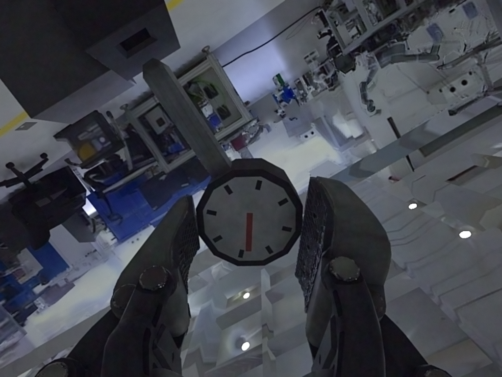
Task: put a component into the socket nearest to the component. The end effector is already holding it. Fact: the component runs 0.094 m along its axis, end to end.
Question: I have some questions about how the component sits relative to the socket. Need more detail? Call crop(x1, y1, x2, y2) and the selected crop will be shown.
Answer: crop(70, 0, 220, 150)
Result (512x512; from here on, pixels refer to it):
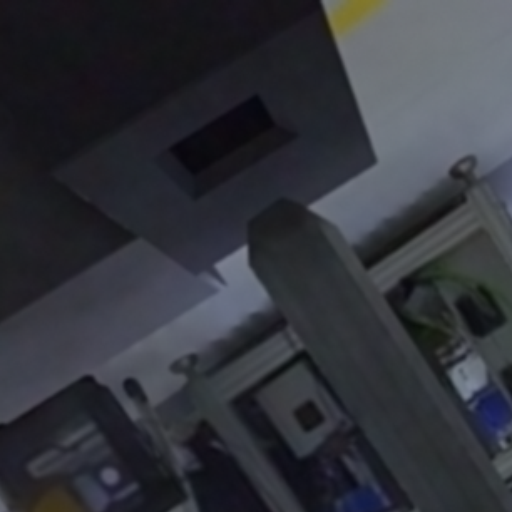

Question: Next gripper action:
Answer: Swing the component's back end 4° to the near side, pivoting on its leading end. Roll it 12° clockwise, as seen from its back end. Shift the component 9.1 mm to the near side. Then push it straight in.

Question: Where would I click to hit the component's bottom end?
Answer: [271, 211]

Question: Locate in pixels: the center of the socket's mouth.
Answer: [230, 146]

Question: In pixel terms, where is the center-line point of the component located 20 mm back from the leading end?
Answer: [378, 370]

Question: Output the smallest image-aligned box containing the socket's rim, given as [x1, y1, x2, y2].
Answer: [157, 89, 294, 196]

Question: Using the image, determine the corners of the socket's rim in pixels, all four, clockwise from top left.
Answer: [157, 157], [267, 89], [294, 136], [196, 196]

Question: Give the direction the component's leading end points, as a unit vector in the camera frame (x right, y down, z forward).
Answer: [-0.53, -0.81, -0.27]

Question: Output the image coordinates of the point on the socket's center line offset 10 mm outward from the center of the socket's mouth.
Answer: [288, 236]

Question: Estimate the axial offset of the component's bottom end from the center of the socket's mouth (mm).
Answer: 4.1

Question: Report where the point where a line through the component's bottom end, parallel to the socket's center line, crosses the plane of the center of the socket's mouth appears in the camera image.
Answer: [249, 177]

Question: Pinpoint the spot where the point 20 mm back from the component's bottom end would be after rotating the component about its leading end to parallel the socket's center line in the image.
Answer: [374, 371]
